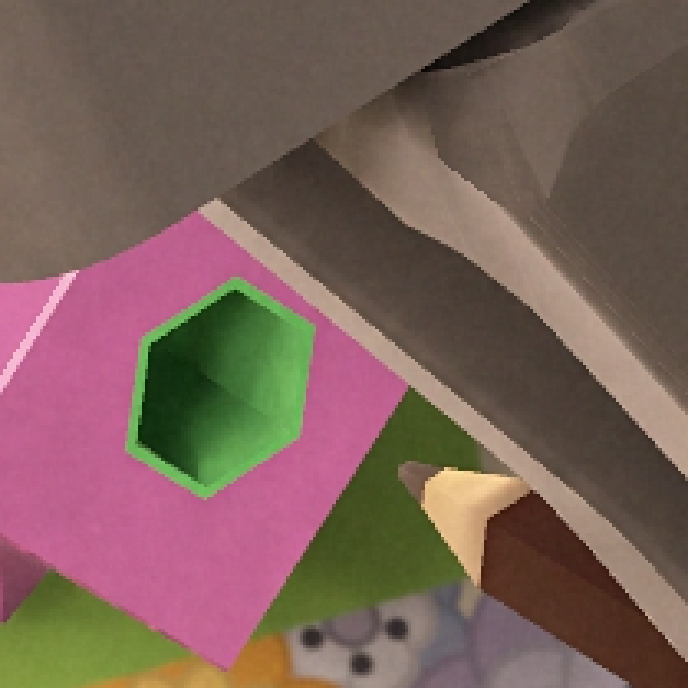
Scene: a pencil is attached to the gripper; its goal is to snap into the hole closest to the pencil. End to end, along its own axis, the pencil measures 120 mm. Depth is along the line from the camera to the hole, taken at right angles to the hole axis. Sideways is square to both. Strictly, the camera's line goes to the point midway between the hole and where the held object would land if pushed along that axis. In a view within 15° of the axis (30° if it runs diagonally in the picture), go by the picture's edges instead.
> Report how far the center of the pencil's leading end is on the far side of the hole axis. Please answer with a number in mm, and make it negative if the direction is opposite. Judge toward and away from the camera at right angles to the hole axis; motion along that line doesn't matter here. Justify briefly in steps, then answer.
Leading end at [402, 468], hole at [220, 388]
Gap along the axis ≈ 25.2 mm
Pushed straight in, it lands at [184, 326]
Its miss has a component of 64.3 px closer to the camera
Scale that way ≈ 14.46 px/mm
Offset = 64.3 / 14.46 = 4.4 mm
Answer: -4.4
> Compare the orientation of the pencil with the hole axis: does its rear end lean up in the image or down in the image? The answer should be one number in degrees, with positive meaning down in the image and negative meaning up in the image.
-1
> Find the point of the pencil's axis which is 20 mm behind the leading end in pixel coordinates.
[589, 583]
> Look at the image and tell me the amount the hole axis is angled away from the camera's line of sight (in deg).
35 degrees
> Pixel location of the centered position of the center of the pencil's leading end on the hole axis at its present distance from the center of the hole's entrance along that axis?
[439, 532]
